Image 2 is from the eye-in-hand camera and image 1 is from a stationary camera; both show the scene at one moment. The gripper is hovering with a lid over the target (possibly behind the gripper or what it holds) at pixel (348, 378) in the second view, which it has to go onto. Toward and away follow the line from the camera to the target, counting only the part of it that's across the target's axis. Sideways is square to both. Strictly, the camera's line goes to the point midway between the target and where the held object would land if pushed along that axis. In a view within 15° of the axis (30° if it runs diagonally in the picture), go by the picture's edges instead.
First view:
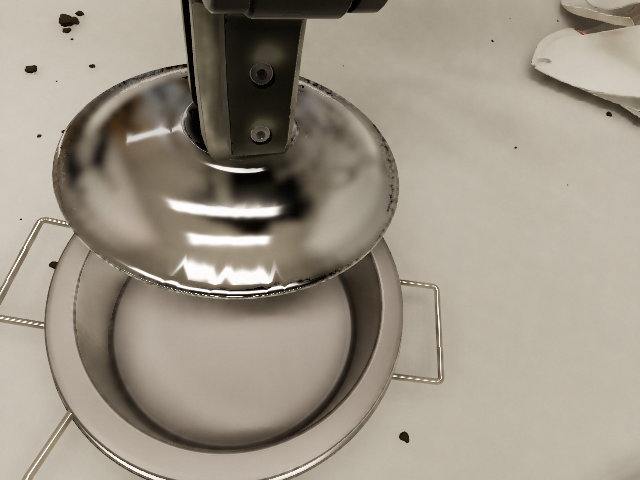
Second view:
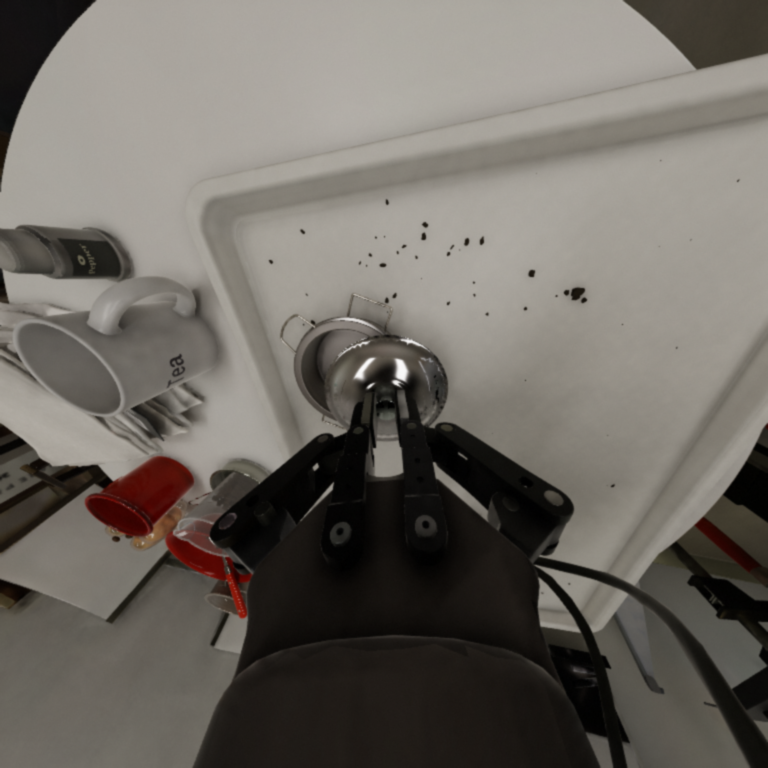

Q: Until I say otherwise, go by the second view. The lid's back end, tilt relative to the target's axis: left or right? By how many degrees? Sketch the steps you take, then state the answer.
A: Leading end at [386, 394]
20 mm back along its center line: [386, 409]
If it were straight, that would be at [382, 408]
The difference has a component of 3.7 px right
At about 1.4 px/mm, that's 3.7 / 1.4 = 2.6 mm
Its back end leans asin(2.6 / 20) = 7° that way, so its leading end points left
=> Right, 7°

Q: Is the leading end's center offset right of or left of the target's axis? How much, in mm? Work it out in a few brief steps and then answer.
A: Leading end at [386, 394], target at [348, 378]
Gap along the axis ≈ 15.0 mm
Pushed straight on, it lands at [388, 385]
Its miss has a component of 39.8 px right
Scale that way ≈ 1.17 px/mm
Offset = 39.8 / 1.17 = 34.0 mm
=> Right, 34.0 mm
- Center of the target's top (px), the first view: [239, 285]
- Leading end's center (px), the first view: [240, 154]
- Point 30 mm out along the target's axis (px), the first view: [240, 233]
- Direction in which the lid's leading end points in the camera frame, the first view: [-0.17, 0.60, 0.78]
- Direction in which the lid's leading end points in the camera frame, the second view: [0.00, -0.48, 0.88]
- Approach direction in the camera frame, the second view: [0.14, -0.46, 0.88]
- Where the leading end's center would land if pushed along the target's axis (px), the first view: [239, 184]
